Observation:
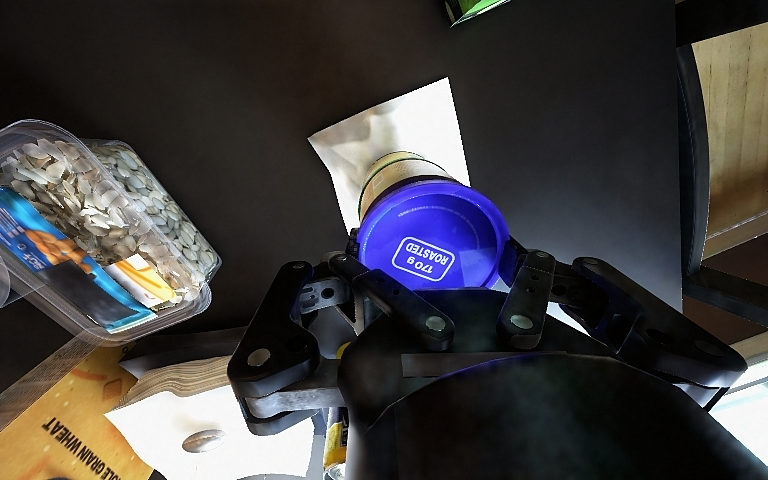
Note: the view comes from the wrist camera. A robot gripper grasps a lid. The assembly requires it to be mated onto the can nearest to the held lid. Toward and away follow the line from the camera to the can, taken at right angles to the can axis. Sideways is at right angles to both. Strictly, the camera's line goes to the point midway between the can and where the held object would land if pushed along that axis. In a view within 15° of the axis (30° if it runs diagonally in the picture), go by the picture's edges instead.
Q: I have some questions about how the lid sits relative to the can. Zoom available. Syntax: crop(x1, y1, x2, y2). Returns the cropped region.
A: crop(330, 150, 540, 360)
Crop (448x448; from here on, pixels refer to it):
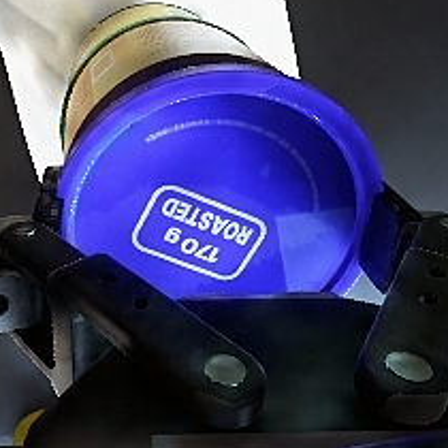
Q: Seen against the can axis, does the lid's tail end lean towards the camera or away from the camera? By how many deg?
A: 0°
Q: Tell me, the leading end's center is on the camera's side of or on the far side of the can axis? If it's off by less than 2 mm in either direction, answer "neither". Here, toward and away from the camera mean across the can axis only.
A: neither
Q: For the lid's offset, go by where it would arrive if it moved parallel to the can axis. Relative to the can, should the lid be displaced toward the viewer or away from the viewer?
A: Toward the viewer
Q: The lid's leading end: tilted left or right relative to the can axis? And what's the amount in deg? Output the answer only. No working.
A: 3° right
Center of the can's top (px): (198, 189)
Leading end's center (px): (211, 220)
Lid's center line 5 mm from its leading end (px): (214, 229)
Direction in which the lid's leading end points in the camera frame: [-0.02, -0.45, 0.89]
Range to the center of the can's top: 16.7 cm
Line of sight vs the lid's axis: 32°
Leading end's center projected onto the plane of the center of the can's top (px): (198, 193)
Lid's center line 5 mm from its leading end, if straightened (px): (215, 229)
